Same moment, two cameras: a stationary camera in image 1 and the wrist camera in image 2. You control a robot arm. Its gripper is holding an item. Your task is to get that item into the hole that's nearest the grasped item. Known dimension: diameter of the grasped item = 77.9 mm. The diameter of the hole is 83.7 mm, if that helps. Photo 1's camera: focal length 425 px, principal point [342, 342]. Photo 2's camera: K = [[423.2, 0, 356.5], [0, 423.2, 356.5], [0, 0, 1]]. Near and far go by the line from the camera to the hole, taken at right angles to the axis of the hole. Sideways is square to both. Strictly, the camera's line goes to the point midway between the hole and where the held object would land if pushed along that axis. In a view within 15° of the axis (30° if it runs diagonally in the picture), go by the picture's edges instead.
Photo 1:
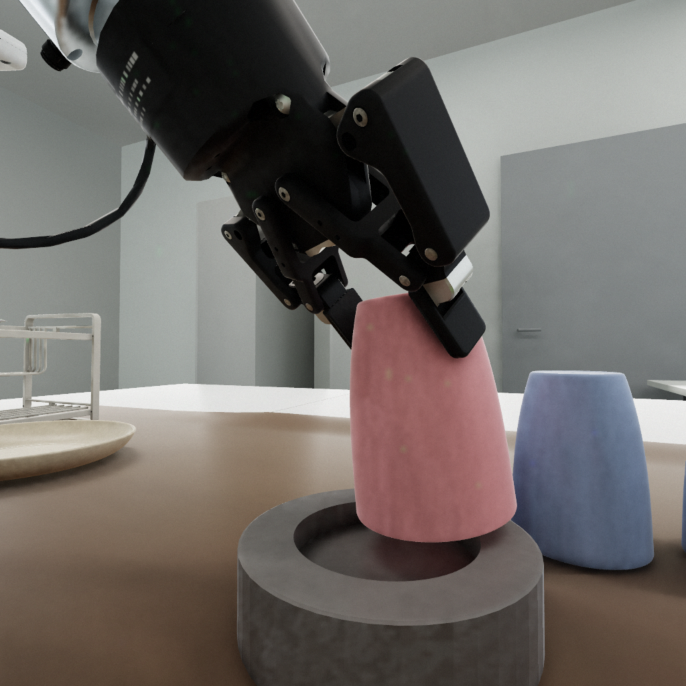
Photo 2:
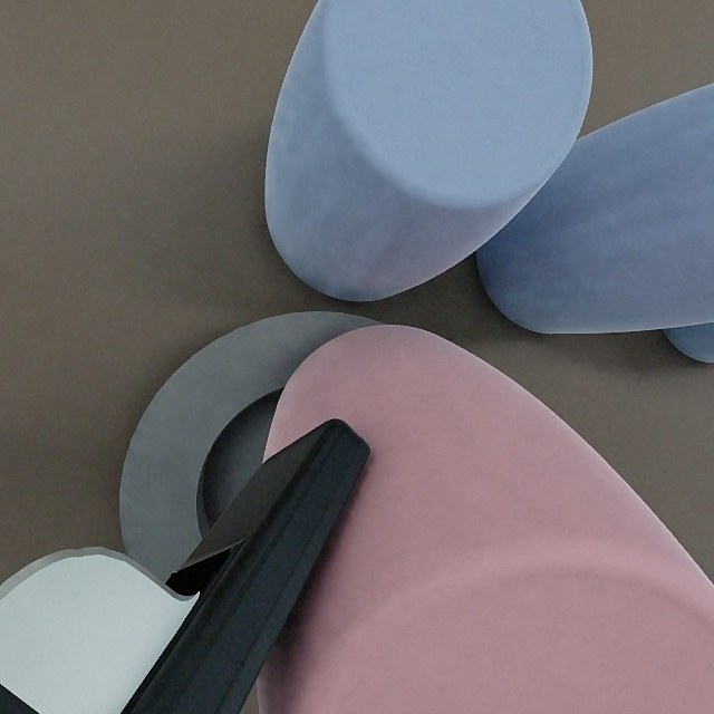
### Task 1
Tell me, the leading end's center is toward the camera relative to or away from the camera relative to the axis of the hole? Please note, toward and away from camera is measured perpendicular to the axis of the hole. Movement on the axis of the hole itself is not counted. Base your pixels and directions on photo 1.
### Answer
away
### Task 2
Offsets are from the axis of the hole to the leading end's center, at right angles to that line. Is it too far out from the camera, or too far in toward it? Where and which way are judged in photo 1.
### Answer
Too far out from the camera, 22 mm.
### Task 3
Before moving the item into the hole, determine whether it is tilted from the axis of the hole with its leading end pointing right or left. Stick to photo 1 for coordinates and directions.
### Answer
right
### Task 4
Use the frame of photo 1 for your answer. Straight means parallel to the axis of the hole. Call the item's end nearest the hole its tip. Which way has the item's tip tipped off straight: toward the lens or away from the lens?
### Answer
Away from the lens, by 4°.
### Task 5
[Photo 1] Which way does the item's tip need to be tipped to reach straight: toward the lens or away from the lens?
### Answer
Toward the lens, by 4°.
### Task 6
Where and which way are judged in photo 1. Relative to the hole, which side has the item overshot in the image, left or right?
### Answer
Right
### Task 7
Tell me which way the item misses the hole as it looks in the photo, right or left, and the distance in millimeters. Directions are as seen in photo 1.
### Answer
Right, 23 millimeters
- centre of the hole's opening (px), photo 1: [385, 532]
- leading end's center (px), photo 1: [433, 504]
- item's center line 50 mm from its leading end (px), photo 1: [422, 405]
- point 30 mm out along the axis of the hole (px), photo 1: [385, 466]
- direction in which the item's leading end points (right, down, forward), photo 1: [0.12, 0.99, 0.02]
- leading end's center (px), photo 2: [387, 437]
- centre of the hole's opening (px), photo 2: [320, 498]
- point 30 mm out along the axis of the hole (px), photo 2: [331, 541]
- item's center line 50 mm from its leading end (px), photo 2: [418, 511]
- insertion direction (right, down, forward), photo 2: [-0.18, -0.08, 0.98]
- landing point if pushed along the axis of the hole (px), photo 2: [382, 432]
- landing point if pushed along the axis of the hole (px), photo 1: [433, 517]
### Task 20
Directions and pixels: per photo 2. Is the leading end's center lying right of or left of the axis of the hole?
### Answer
right
